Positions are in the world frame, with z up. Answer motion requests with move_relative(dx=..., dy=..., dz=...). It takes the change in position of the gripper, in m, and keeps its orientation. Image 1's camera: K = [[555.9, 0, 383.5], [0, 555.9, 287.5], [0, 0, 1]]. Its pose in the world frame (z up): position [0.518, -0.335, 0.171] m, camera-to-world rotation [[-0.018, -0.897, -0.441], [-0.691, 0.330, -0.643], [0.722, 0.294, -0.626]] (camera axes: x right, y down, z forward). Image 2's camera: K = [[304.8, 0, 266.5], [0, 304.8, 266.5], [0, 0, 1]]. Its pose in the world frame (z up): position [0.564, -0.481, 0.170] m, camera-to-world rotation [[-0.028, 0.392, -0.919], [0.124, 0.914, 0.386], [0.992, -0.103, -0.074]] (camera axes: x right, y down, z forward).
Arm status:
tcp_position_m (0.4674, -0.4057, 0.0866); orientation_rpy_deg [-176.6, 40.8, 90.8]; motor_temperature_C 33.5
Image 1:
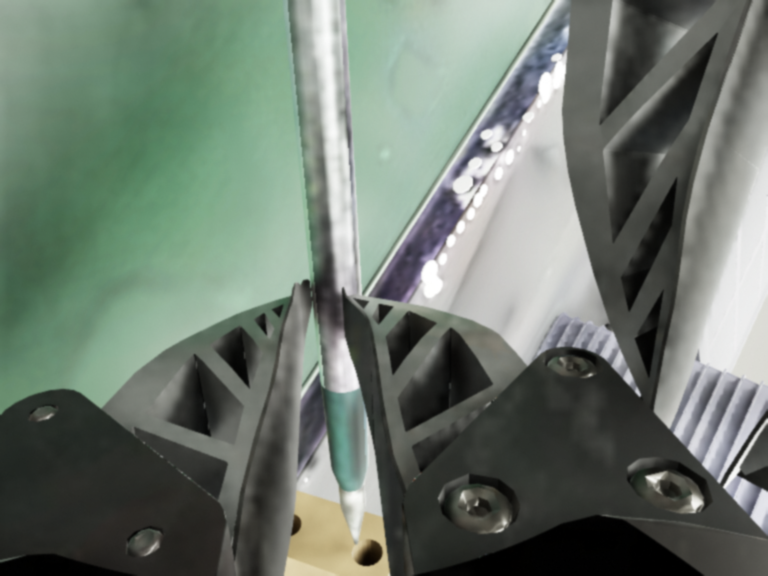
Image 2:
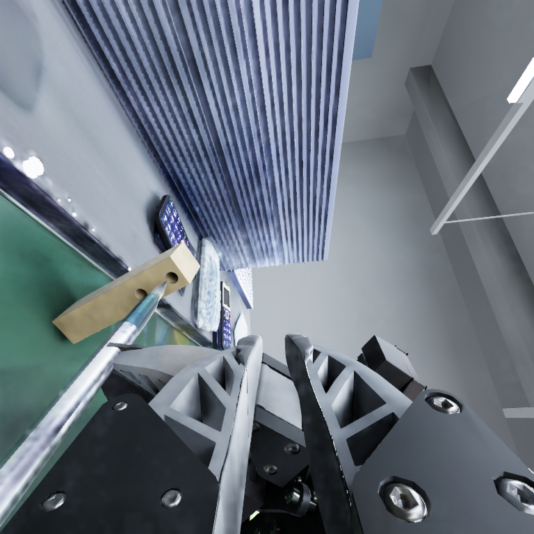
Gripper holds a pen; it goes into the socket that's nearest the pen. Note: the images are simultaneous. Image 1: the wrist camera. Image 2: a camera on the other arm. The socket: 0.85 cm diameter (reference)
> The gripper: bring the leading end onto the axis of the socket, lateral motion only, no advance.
move_relative(dx=0.0000, dy=-0.0012, dz=0.0031)
